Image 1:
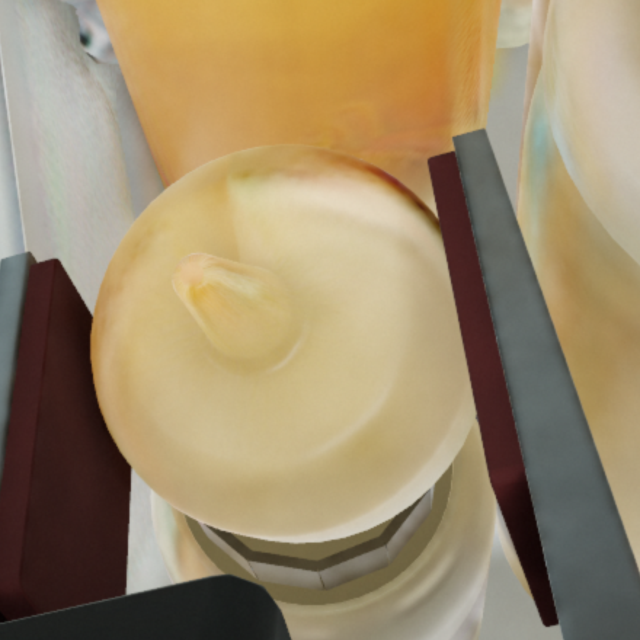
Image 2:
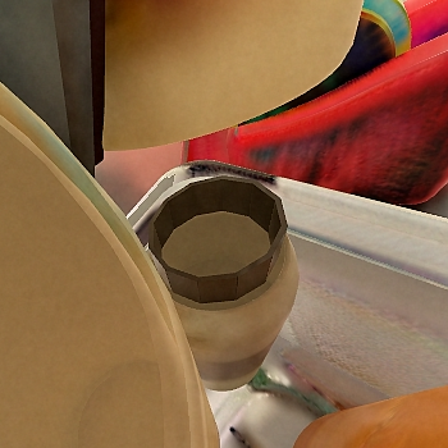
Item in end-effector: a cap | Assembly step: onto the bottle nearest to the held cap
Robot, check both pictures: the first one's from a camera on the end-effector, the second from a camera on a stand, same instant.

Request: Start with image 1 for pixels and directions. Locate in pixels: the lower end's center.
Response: [303, 351]
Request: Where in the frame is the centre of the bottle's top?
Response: [304, 434]
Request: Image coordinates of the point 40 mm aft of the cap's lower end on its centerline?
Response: [195, 277]
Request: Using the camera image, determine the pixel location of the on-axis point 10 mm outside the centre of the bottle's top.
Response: [297, 412]
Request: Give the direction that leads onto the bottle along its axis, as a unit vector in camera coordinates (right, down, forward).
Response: [0.12, 0.46, 0.88]
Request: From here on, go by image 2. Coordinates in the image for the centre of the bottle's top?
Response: [211, 224]
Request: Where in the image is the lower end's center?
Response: [187, 90]
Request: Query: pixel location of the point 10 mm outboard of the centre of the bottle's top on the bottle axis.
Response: [210, 196]
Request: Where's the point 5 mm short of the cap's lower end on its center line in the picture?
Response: [184, 51]
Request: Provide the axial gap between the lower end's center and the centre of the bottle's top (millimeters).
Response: 35.0 mm
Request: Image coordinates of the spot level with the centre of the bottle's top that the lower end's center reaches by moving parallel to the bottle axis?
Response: [201, 230]
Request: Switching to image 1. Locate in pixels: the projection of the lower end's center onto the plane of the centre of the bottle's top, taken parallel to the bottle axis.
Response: [326, 438]
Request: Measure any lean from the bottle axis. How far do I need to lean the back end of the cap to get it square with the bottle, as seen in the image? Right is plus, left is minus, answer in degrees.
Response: 11°
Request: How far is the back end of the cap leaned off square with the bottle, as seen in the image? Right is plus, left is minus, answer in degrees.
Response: -11°
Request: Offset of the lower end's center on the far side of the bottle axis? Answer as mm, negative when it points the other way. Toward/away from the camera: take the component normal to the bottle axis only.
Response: -1.4
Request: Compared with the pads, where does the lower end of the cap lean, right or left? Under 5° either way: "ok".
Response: ok
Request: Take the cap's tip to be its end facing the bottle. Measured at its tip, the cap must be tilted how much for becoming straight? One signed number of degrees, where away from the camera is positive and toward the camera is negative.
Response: -7°
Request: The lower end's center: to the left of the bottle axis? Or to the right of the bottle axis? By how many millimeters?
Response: Right, 2.8 mm
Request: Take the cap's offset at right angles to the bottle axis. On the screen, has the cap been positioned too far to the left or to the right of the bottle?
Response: It has been positioned too far to the right.
